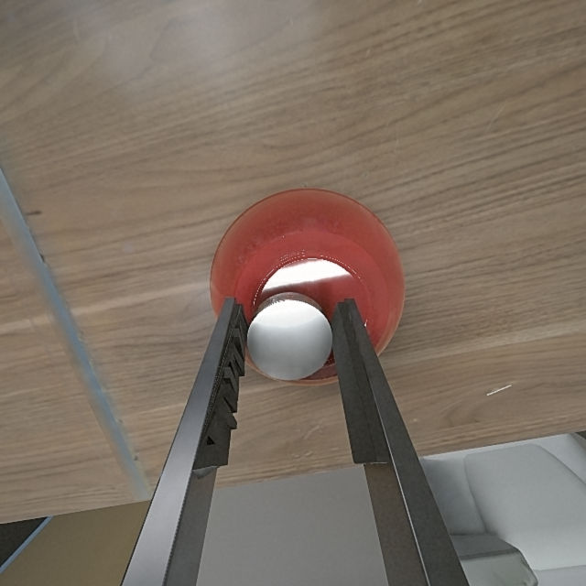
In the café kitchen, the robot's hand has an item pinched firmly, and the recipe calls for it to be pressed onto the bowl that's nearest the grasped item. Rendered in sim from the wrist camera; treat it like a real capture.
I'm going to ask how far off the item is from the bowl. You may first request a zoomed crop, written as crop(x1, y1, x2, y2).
crop(190, 190, 430, 430)
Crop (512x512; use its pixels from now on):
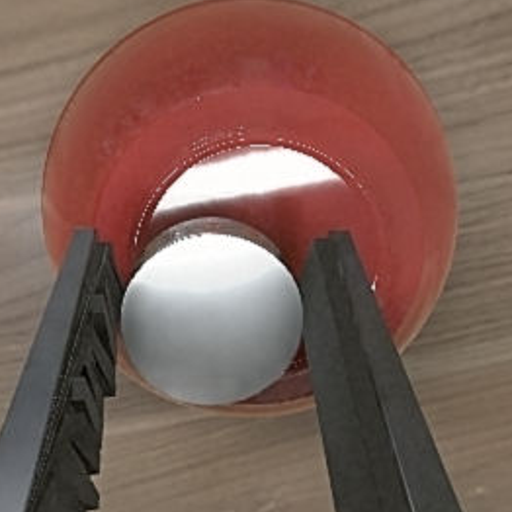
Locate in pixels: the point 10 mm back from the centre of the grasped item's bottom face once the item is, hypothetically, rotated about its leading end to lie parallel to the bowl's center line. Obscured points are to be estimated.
(209, 317)
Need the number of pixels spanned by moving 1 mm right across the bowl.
3.9
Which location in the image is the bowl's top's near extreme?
(249, 142)
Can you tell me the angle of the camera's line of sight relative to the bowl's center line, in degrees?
18°
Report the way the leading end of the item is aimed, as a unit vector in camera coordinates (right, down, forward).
[-0.05, -0.20, 0.98]
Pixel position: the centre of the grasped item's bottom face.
(211, 298)
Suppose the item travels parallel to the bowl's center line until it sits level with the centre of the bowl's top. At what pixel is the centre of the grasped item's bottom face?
(212, 281)
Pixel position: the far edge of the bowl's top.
(264, 367)
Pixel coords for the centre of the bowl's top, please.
(257, 261)
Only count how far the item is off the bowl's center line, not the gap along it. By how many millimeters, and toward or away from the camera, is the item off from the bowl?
4.3 mm away from the camera.
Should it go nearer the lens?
Yes
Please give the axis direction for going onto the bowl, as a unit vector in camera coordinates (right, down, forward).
[0.01, -0.20, 0.98]
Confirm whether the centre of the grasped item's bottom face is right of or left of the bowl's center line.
left
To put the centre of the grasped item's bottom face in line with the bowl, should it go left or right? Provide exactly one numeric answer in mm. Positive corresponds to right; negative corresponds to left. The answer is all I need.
+11.9
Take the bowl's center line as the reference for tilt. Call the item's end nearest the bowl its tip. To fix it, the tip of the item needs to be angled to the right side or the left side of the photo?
It needs to be angled to the right side.
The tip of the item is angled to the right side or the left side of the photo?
It is angled to the left side.
